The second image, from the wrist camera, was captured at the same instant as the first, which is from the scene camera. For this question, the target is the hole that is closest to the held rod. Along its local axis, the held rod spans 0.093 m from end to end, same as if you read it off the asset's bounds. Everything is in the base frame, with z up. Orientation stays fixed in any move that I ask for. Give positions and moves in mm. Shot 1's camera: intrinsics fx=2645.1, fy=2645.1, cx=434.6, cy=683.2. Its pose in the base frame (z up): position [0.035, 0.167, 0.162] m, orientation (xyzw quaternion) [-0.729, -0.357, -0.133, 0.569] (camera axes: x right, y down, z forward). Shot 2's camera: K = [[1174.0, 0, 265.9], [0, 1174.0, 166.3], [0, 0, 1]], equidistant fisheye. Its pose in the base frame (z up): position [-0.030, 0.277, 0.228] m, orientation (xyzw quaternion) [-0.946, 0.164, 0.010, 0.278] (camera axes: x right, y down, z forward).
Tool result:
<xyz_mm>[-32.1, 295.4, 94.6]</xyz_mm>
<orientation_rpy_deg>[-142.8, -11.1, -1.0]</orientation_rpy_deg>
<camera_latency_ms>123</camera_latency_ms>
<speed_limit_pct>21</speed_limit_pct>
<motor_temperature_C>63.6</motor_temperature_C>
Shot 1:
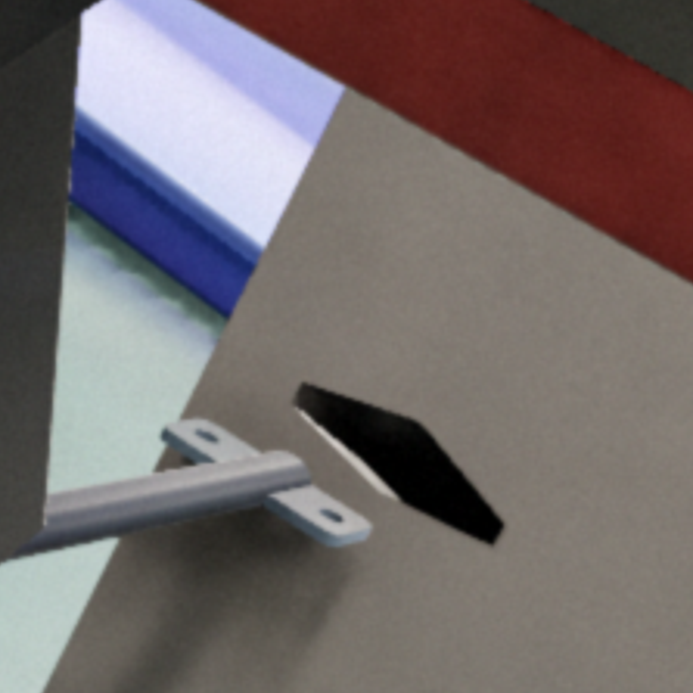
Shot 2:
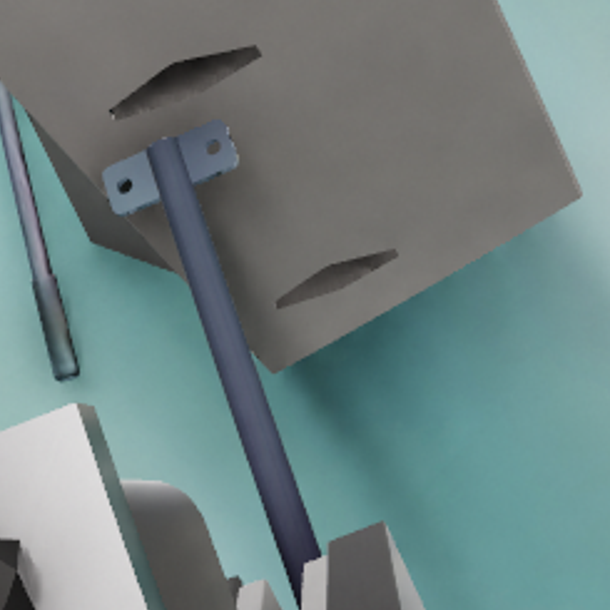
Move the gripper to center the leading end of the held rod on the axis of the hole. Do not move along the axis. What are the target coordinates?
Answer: [-26.7, 297.3, 101.6]

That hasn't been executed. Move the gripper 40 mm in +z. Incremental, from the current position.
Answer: [0.0, 0.0, 40.0]
